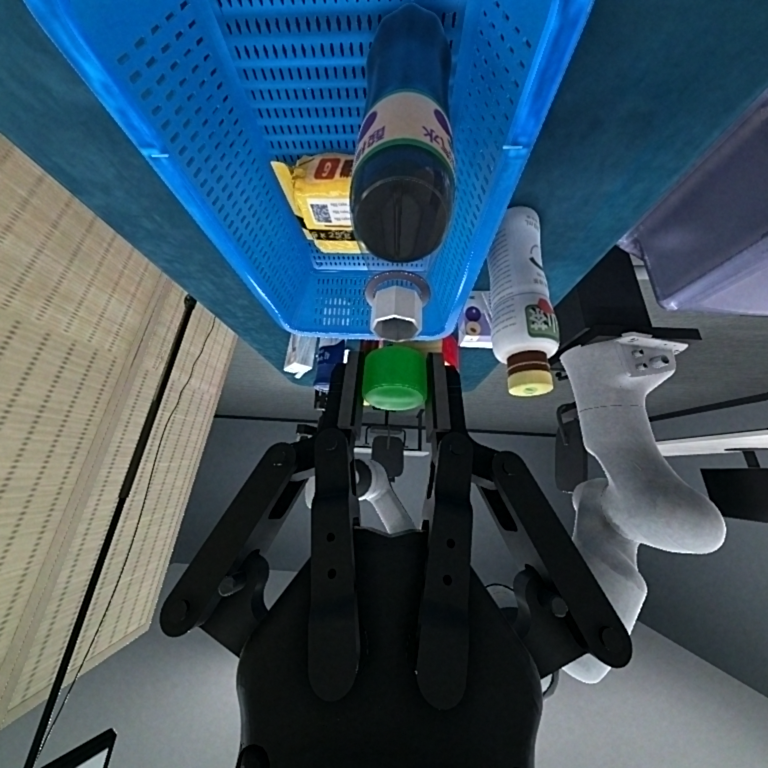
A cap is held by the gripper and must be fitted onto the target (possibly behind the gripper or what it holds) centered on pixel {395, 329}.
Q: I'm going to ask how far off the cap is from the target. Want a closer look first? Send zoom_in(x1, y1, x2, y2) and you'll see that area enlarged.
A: zoom_in(320, 270, 470, 420)
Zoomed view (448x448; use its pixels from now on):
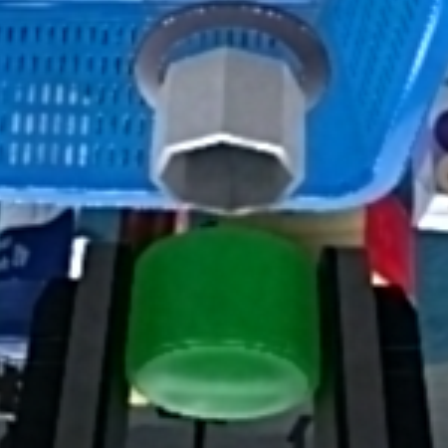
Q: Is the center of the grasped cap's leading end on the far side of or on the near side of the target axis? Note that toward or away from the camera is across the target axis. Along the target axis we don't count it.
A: far side
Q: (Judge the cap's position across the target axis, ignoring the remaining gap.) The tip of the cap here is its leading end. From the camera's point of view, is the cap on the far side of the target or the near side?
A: The far side
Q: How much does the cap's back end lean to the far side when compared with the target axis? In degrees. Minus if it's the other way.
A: -9
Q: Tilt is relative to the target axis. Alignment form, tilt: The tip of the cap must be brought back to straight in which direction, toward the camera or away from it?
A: The tip must be brought back 9° toward the camera.
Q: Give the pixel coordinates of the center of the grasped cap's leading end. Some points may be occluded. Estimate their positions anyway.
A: (225, 281)
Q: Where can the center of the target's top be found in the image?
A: (225, 179)
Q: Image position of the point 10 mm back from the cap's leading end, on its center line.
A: (223, 334)
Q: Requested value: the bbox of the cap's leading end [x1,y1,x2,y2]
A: [133, 227, 317, 325]
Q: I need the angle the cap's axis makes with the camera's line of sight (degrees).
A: 58
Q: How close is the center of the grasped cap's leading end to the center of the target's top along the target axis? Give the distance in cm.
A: 1.50 cm
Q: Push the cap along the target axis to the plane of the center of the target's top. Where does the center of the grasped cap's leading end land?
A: (228, 201)
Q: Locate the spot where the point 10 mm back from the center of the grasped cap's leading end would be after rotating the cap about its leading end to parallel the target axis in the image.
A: (222, 338)
